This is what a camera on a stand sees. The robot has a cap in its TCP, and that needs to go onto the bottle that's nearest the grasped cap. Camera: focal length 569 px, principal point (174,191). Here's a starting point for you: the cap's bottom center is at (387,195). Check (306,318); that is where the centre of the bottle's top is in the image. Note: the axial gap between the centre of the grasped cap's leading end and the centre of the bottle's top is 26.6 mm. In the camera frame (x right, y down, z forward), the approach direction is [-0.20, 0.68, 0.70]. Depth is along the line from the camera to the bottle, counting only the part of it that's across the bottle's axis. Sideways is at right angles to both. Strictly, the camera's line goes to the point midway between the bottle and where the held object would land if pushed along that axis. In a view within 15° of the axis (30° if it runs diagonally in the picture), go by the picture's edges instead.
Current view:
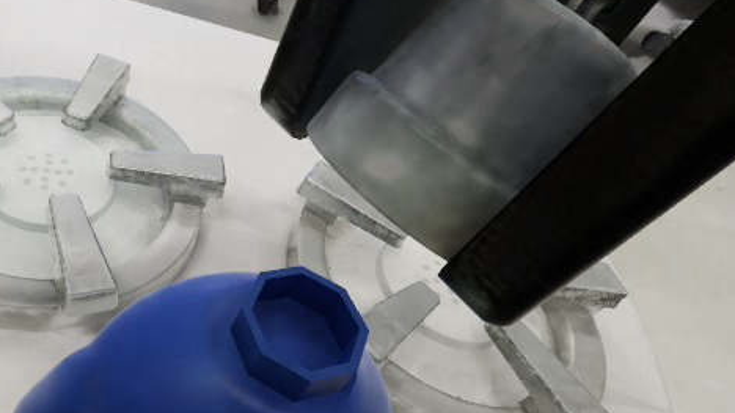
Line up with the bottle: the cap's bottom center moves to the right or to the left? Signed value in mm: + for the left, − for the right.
0
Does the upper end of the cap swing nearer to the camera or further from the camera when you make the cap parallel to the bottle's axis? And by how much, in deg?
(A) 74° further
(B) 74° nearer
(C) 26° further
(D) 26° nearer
D
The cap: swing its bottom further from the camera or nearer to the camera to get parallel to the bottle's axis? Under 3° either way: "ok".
further
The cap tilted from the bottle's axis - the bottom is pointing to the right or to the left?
left
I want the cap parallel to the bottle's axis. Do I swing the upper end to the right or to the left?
left
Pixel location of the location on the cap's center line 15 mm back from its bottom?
(487,91)
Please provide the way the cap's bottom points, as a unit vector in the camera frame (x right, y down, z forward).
[-0.55, 0.74, 0.39]
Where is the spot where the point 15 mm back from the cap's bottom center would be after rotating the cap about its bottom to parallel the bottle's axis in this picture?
(460,91)
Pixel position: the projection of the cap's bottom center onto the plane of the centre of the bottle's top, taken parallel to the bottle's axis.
(304,316)
